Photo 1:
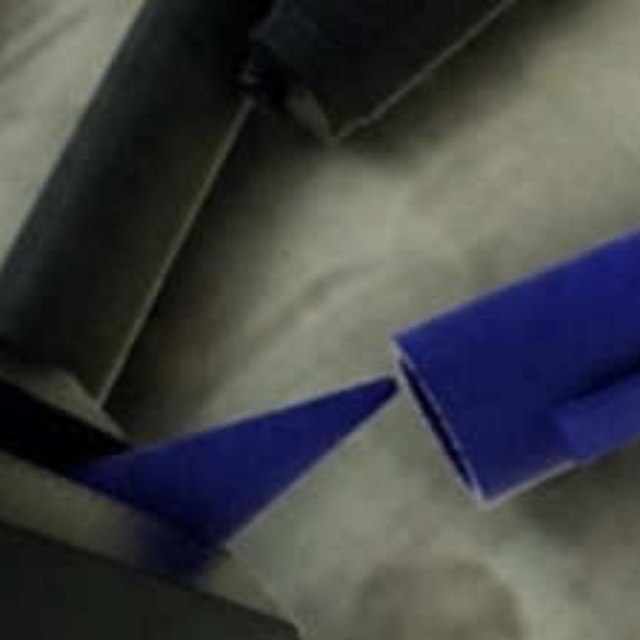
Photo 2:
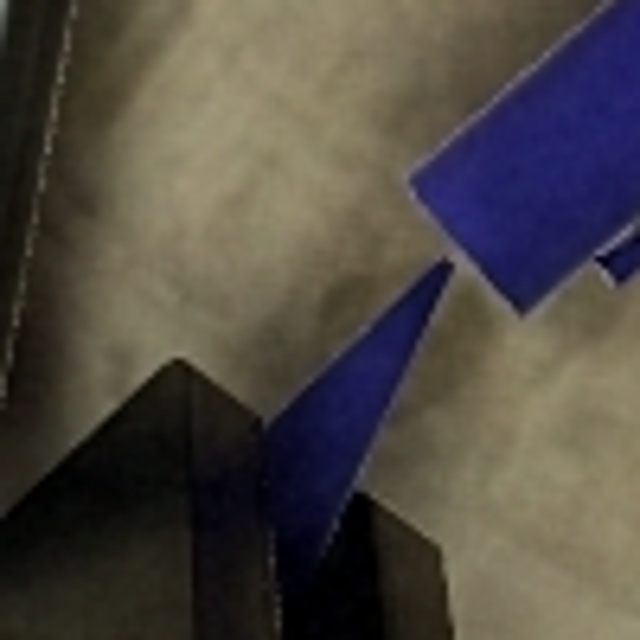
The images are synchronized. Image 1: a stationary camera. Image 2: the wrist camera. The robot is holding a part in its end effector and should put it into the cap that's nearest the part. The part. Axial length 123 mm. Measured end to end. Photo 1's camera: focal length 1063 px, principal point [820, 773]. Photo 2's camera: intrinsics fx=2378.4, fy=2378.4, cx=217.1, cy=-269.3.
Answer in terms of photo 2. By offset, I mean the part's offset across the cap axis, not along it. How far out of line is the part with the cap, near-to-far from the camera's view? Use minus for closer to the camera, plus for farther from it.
-3.6 mm
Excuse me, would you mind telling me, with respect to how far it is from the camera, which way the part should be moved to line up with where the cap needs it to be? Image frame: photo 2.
Farther from the camera
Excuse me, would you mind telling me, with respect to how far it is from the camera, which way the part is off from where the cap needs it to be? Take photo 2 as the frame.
Too near the camera
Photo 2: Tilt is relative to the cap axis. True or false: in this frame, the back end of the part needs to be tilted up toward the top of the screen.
True
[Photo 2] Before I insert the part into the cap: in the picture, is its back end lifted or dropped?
Dropped
